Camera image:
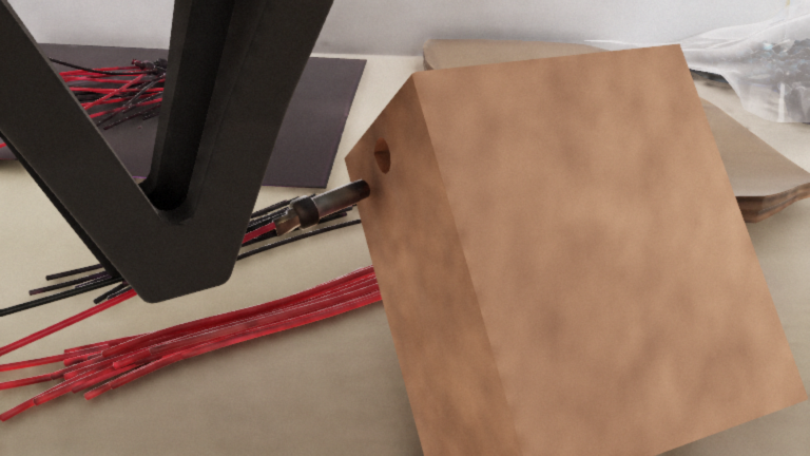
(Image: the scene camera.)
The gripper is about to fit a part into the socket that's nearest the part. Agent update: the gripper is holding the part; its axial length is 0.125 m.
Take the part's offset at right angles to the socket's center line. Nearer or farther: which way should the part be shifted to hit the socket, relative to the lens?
Nearer
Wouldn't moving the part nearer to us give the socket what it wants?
Yes
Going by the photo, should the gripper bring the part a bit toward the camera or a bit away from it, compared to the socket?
A bit toward the camera, 6 mm.
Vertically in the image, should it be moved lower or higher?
Higher
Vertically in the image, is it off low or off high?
Low
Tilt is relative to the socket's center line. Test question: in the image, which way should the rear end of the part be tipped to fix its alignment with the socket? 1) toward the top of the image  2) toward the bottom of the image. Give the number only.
1
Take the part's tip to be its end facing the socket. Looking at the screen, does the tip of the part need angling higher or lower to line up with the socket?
Lower
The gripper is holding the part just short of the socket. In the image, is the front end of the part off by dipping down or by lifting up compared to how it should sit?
up
